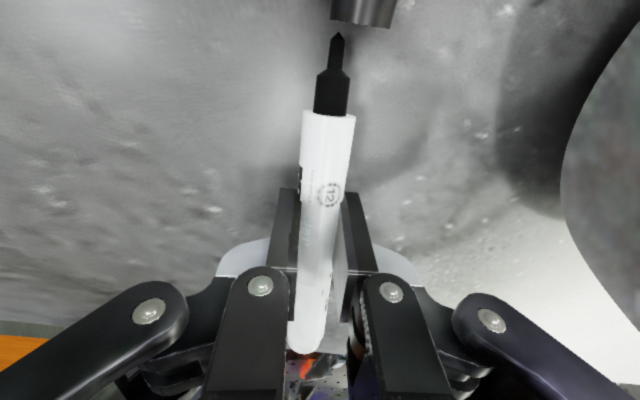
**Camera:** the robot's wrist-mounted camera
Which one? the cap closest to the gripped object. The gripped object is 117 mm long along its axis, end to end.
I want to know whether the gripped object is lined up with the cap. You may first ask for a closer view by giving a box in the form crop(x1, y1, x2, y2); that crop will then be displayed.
crop(250, 0, 420, 170)
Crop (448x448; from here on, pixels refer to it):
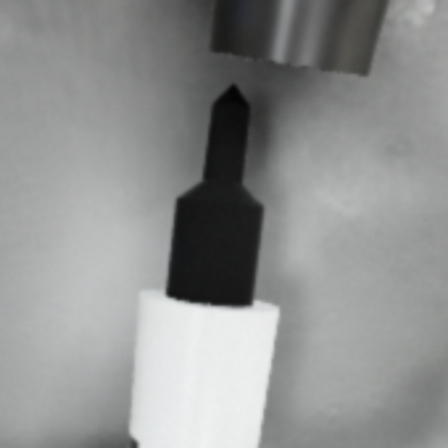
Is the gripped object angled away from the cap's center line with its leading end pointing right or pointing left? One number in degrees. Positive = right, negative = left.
-2
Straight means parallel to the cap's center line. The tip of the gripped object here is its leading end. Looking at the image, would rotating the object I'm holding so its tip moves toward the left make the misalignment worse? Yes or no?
Yes
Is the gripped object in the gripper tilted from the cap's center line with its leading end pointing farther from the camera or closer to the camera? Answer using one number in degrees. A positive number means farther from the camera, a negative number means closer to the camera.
+10
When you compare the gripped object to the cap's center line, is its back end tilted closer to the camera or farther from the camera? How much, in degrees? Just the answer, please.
closer, 10°
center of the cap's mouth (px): [288, 64]
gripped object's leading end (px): [234, 82]
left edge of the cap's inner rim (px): [235, 56]
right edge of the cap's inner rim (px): [342, 73]
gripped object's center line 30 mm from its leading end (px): [200, 379]
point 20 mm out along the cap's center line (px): [251, 272]
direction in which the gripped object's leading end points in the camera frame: [0.10, -0.91, -0.41]
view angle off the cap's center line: 90°
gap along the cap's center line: 2.2 mm
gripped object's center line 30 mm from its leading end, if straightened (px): [193, 366]
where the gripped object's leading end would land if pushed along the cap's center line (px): [238, 56]
